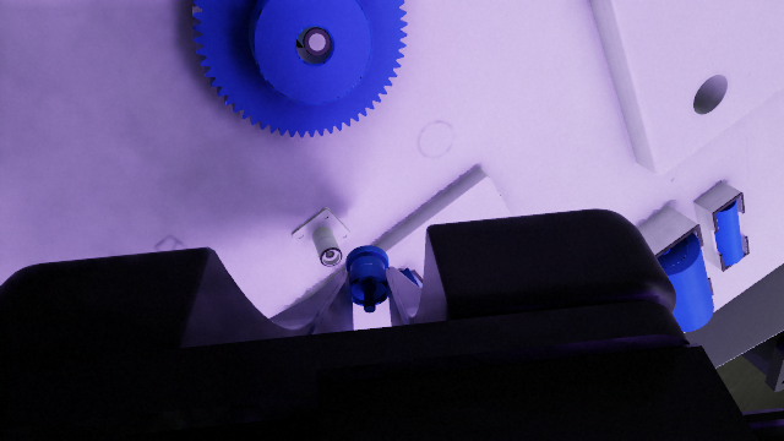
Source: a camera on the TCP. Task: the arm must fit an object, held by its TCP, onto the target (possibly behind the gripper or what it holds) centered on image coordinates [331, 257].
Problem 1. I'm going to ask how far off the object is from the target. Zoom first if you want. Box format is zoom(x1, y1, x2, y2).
zoom(270, 150, 440, 320)
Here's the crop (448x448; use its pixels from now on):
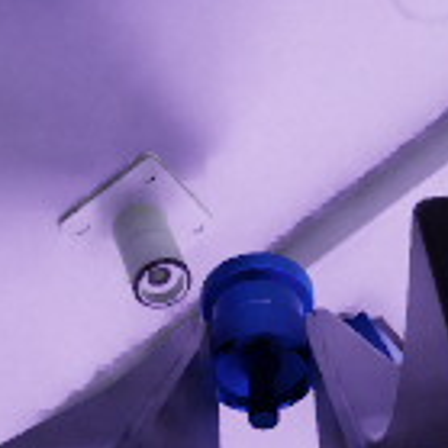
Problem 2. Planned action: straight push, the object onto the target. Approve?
No. Tilt the object's rear end 15 degrees right, pivoting on its leading end. Shift the object 11.0 mm left and 3.0 mm away from the camera. Then slide it straight on.
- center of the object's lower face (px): [256, 292]
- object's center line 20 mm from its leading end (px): [262, 406]
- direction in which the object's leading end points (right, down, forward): [-0.07, -0.60, 0.80]
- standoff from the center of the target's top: 13.4 mm
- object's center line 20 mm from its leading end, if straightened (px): [306, 391]
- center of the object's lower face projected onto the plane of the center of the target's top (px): [228, 236]
